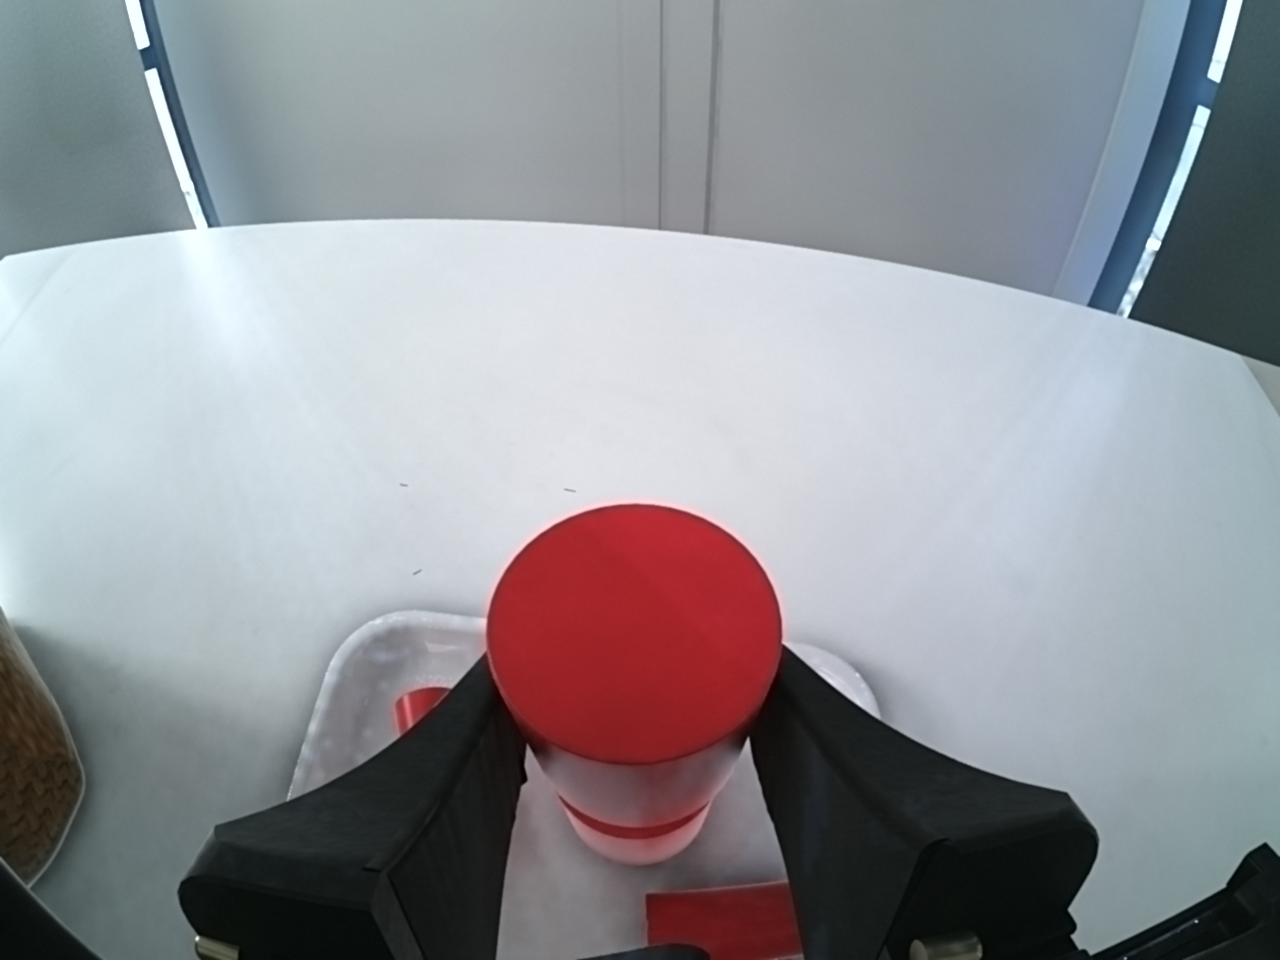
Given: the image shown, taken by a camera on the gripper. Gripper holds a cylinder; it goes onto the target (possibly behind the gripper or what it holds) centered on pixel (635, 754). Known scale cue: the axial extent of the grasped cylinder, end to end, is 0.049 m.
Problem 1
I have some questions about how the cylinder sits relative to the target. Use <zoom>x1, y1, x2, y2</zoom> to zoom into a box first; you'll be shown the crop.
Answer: <zoom>450, 490, 880, 920</zoom>
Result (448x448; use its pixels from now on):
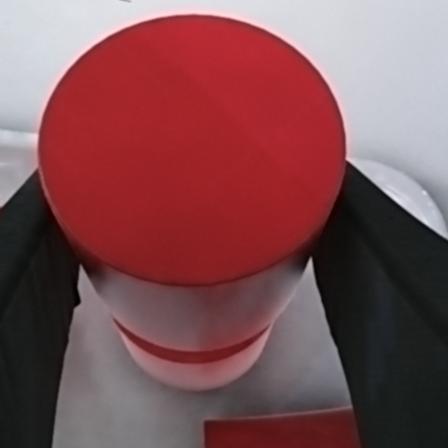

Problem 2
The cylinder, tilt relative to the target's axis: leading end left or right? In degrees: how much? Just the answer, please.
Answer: 0 deg

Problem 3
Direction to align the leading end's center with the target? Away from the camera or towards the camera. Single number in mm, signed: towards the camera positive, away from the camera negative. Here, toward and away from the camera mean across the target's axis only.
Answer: -3

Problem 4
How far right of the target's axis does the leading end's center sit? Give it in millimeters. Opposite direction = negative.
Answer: 1

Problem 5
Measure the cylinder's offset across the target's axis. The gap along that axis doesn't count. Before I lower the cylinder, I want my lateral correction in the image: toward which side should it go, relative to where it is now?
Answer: The left.

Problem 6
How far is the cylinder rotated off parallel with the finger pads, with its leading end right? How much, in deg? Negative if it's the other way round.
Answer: 1

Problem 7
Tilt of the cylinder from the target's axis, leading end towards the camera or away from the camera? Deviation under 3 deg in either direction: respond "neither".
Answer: neither
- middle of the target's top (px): x=193, y=275
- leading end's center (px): x=195, y=246
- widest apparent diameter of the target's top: 183 px
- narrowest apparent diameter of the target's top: 169 px
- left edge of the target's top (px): x=100, y=276
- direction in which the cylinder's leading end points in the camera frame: [0.01, 0.65, 0.76]
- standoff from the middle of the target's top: 28 mm
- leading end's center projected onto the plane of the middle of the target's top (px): x=196, y=285
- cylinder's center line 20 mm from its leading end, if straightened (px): x=194, y=208
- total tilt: 1 deg
